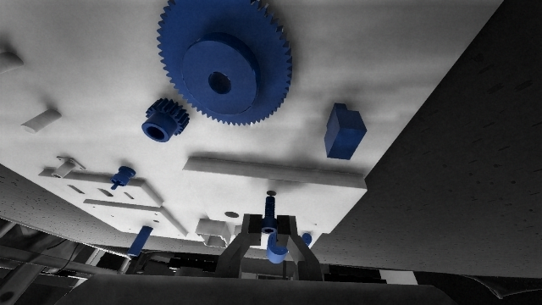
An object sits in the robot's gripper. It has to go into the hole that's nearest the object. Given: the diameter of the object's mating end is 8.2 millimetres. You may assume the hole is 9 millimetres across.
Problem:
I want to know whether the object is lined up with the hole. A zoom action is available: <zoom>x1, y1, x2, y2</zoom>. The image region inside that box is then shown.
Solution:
<zoom>240, 160, 340, 260</zoom>
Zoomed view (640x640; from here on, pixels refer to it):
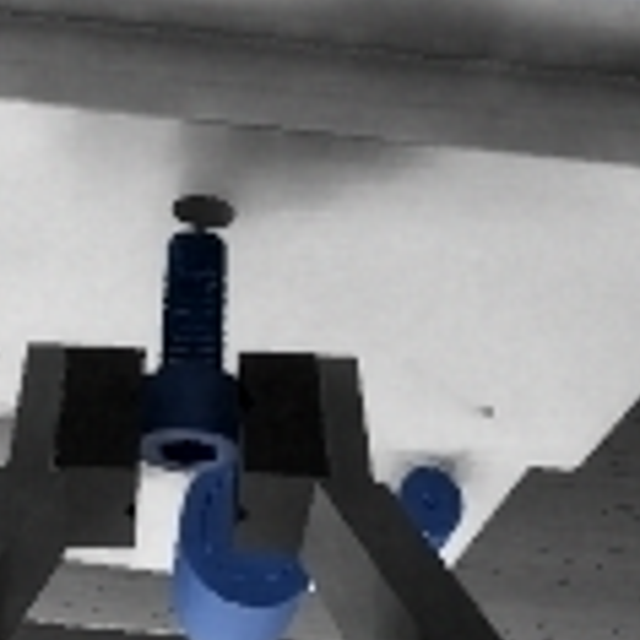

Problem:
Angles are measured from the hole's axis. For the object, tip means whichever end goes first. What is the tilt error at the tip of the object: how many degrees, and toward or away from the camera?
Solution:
5° away from the camera

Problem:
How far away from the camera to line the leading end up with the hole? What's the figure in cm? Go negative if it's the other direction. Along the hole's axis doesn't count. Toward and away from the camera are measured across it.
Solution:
-0.16

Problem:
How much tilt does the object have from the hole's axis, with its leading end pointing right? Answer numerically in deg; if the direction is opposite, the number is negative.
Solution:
-4

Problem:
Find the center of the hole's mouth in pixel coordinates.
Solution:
[204, 213]

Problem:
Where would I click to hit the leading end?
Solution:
[196, 243]

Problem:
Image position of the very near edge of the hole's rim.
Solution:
[206, 196]

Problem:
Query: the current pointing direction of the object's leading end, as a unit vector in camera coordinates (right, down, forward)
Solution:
[0.03, -0.68, 0.74]

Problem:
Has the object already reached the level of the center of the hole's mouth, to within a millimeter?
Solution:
no

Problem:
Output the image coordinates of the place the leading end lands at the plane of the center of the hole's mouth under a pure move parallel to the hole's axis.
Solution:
[199, 218]
